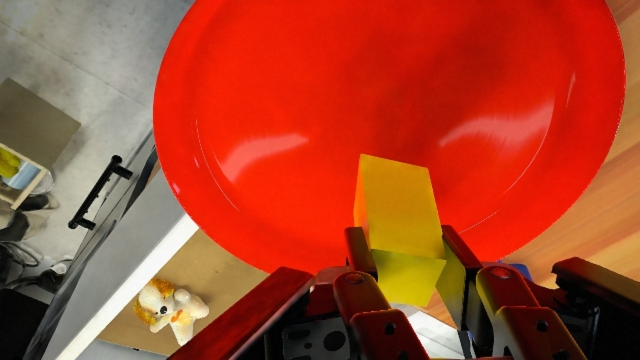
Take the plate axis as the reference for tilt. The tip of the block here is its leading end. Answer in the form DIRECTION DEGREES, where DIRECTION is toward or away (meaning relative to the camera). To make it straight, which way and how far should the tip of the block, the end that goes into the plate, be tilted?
away 10.9
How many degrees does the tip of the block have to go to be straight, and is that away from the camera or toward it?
10.9°, away from the camera
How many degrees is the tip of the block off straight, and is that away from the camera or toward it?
10.9°, toward the camera
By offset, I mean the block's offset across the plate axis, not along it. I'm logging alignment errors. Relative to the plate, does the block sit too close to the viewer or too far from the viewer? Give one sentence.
It sits too far from the viewer.
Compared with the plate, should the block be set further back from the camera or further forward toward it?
Further forward
